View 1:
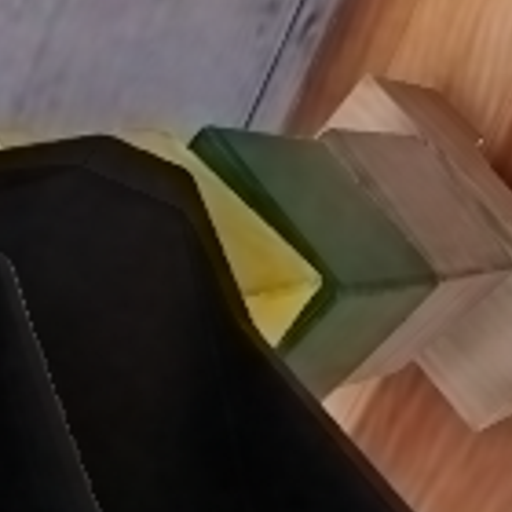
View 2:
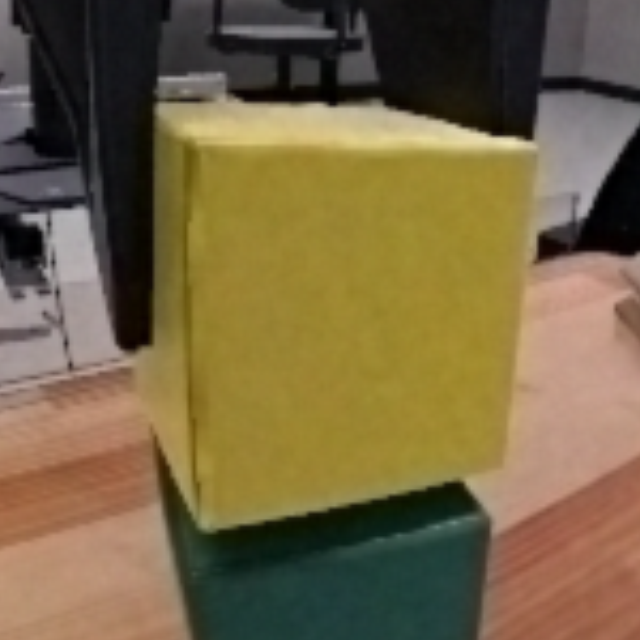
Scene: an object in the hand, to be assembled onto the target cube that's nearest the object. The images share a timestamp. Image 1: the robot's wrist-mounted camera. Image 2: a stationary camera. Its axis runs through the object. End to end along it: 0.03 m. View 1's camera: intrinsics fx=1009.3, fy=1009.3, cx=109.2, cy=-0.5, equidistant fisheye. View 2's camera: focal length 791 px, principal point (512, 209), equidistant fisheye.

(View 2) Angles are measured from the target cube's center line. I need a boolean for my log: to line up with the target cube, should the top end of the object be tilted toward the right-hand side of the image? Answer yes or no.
no

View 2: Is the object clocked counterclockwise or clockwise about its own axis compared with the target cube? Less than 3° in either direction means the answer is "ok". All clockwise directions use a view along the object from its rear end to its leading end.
counterclockwise

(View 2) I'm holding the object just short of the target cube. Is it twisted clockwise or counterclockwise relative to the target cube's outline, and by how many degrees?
Counterclockwise, 7 degrees.

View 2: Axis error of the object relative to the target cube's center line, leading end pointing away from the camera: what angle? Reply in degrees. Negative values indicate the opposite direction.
-5

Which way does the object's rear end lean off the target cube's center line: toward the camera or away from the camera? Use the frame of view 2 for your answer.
away
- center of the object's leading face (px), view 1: (186, 286)
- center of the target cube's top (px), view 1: (200, 280)
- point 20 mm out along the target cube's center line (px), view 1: (87, 287)
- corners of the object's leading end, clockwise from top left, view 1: (165, 124), (327, 278), (205, 444), (70, 290)
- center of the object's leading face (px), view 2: (303, 429)
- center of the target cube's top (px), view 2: (301, 456)
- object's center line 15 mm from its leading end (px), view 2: (306, 281)
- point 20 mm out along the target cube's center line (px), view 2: (297, 265)
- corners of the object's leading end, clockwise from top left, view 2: (133, 385), (370, 358), (510, 472), (201, 538)
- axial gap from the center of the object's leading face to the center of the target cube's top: 2.9 mm
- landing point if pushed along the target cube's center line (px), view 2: (304, 453)
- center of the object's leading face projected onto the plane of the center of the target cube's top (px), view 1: (200, 285)

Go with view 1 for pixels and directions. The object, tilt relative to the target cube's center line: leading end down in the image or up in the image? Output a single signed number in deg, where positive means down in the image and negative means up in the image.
-5

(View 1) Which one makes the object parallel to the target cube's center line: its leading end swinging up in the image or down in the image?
down

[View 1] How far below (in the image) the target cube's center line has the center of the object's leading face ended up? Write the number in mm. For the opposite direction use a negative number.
0.6

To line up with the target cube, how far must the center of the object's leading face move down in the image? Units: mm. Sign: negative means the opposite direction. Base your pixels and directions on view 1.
-0.6
